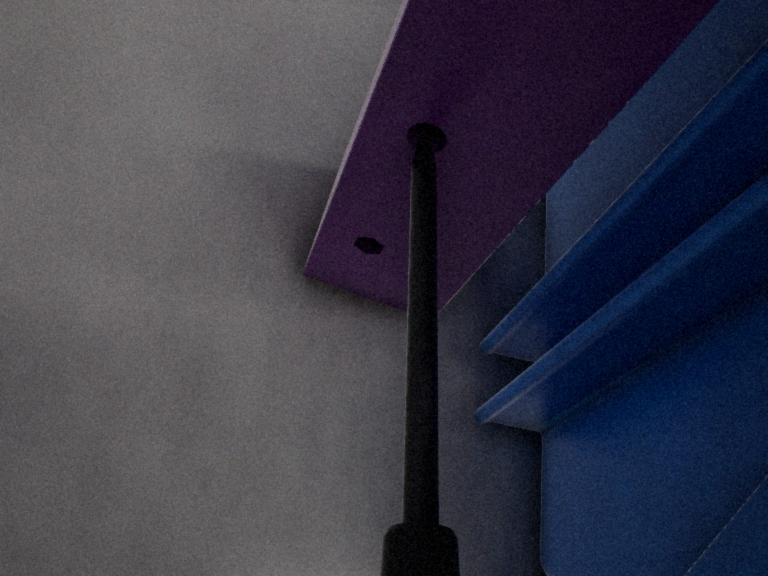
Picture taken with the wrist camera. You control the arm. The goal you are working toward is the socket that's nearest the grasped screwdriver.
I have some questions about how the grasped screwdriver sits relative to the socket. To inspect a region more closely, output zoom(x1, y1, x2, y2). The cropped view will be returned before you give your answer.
zoom(330, 100, 530, 300)
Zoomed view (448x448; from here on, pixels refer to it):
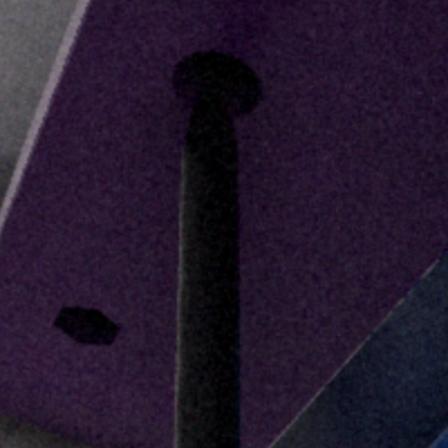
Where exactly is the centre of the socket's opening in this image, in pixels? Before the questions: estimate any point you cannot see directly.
(216,86)
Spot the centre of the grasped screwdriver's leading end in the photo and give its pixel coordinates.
(210,94)
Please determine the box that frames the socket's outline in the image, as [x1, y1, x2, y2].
[171, 51, 262, 118]
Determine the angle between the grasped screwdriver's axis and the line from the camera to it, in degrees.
41 degrees
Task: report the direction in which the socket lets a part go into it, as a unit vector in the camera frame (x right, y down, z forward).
[0.23, -0.84, 0.49]
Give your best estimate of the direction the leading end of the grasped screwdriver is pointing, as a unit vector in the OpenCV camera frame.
[0.04, -0.80, 0.59]
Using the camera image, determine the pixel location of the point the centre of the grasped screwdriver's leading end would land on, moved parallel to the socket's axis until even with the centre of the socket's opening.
(212,87)
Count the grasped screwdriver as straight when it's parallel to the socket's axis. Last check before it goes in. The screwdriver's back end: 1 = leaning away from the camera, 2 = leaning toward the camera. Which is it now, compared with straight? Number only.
2
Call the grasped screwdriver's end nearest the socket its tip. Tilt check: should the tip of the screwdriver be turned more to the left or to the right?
right
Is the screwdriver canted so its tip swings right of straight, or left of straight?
Left
